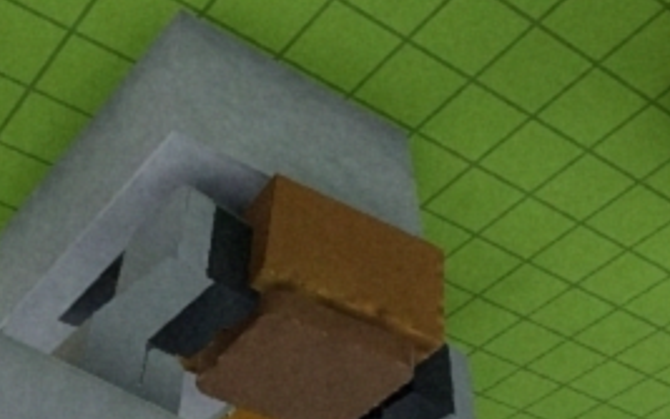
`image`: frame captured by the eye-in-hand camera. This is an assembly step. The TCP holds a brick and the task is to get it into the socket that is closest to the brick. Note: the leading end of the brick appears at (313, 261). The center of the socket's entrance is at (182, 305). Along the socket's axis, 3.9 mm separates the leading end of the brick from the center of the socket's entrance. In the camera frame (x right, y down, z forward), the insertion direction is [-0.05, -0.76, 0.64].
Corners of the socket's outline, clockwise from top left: (150, 222), (311, 290), (209, 373), (56, 320)
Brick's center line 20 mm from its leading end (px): (303, 361)
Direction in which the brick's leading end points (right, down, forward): [0.08, -0.76, 0.65]
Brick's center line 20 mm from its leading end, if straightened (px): (319, 361)
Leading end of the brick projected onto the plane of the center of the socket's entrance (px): (312, 243)
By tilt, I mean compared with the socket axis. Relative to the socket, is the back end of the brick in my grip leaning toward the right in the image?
No
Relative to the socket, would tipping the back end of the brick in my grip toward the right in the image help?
Yes
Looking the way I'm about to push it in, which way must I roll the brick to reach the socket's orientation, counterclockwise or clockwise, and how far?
Clockwise, 7°.
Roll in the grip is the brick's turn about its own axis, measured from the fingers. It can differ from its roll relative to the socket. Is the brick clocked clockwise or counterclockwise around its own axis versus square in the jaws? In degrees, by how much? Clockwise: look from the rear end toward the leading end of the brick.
Counterclockwise, 10 degrees
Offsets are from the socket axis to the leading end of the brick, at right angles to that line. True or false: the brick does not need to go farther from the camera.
False
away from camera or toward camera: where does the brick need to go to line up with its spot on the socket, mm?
away from camera, 17.4 mm
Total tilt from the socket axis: 7 degrees
